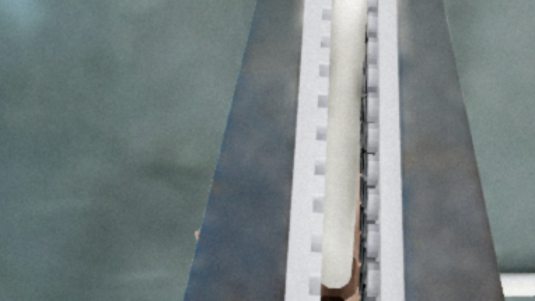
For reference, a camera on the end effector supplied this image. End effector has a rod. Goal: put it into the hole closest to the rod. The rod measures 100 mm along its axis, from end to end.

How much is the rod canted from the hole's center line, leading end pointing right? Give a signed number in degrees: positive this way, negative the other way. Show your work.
Leading end at (334, 274)
50 mm back along its center line: (348, 25)
If it were straight, that would be at (335, 109)
The difference has a component of 13.0 px right
At about 8.45 px/mm, that's 13.0 / 8.45 = 1.5 mm
Its back end leans asin(1.5 / 50) = 2° that way, so its leading end points left
Answer: -2
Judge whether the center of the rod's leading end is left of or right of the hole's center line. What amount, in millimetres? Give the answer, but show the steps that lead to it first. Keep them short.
Leading end at (334, 274), hole at (331, 274)
Gap along the axis ≈ 0.8 mm
Pushed straight in, it lands at (334, 276)
Its miss has a component of 2.9 px right
Scale that way ≈ 6.28 px/mm
Offset = 2.9 / 6.28 = 0.5 mm
Answer: right, 0.5 mm
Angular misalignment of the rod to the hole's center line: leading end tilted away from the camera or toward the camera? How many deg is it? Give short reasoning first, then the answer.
If it were straight, the rod would be seen about 21° from end-on
It's seen about 37° from end-on
Its back end leans 37 - 21 = 16° away from the camera, so its leading end points toward the camera
Answer: toward, 16°
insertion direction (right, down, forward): [0.03, 0.58, 0.82]
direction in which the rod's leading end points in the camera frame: [-0.01, 0.78, 0.63]
